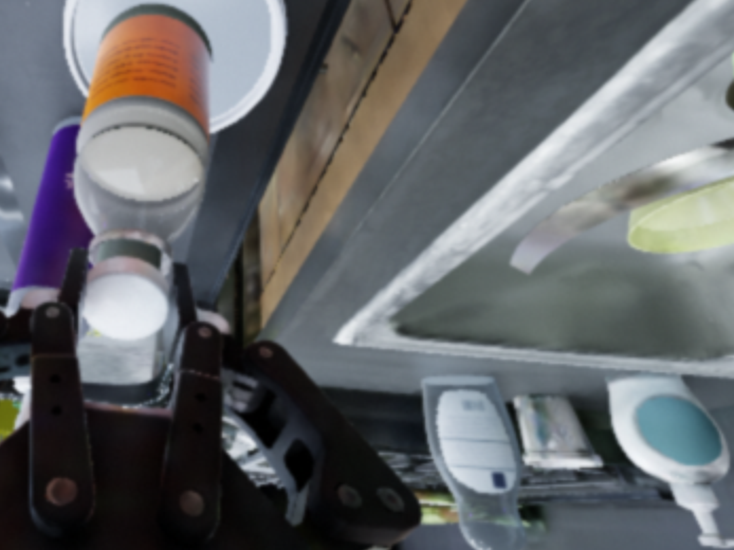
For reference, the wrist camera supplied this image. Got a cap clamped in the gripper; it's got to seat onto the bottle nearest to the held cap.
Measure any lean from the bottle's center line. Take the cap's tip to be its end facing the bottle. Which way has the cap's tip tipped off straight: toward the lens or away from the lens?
Away from the lens, by 23°.
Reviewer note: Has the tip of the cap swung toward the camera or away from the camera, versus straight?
The tip has swung 23° away from the camera.
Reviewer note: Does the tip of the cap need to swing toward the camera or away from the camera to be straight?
The tip needs to swing 23° toward the camera.
